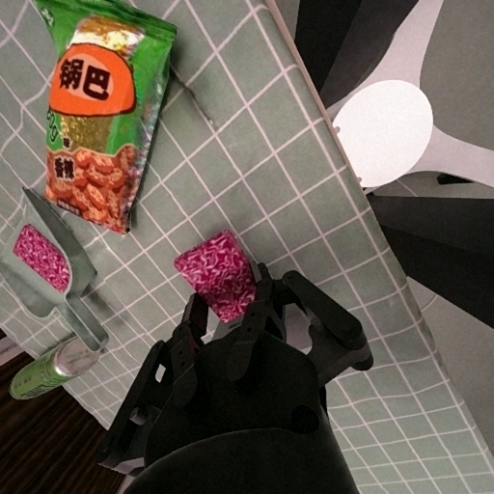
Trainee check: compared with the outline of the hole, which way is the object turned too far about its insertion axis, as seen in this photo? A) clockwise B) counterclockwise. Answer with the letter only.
B
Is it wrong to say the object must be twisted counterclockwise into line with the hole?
Yes
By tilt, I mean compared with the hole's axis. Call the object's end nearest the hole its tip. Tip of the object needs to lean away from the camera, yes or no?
No
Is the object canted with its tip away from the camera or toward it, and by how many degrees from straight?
Tip away from the camera, 12°
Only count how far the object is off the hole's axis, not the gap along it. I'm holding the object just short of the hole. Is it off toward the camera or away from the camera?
It's off away from the camera.
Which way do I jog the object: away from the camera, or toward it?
toward
